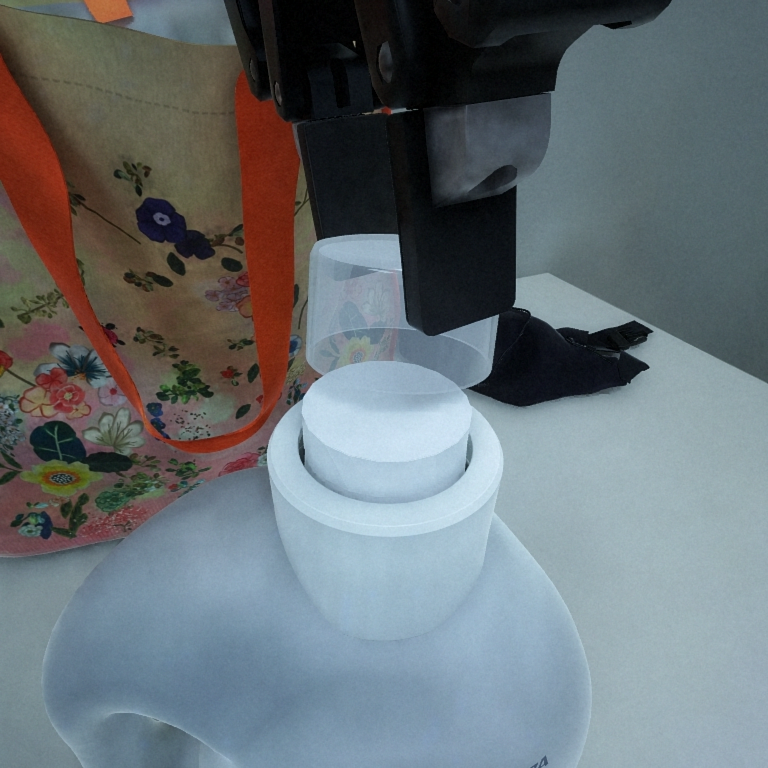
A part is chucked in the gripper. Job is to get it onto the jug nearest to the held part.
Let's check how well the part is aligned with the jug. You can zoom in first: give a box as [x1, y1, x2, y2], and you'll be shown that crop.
[200, 230, 540, 570]
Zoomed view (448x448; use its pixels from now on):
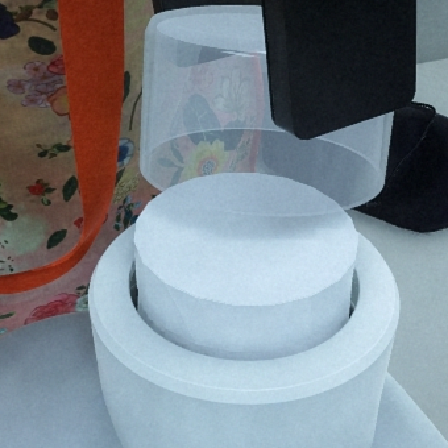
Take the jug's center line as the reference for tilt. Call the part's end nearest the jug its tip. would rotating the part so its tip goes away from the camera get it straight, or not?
yes
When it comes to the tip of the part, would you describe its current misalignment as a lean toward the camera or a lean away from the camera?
Toward
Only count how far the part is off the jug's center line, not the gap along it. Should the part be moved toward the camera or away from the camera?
toward the camera
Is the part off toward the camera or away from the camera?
away from the camera
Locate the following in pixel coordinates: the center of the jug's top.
[246, 228]
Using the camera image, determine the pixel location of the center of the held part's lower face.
[261, 166]
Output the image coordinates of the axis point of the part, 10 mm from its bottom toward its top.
[265, 115]
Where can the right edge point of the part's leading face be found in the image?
[382, 175]
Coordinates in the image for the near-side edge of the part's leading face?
[260, 217]
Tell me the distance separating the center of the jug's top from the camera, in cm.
11.9 cm
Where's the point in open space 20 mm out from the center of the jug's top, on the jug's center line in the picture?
[251, 129]
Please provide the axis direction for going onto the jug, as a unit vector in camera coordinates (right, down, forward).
[-0.04, 0.83, 0.56]
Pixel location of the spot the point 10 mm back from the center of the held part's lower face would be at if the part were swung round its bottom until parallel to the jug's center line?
[264, 119]
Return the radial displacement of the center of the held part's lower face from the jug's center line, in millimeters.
12.3 mm
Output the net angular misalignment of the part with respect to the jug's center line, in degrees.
11 degrees
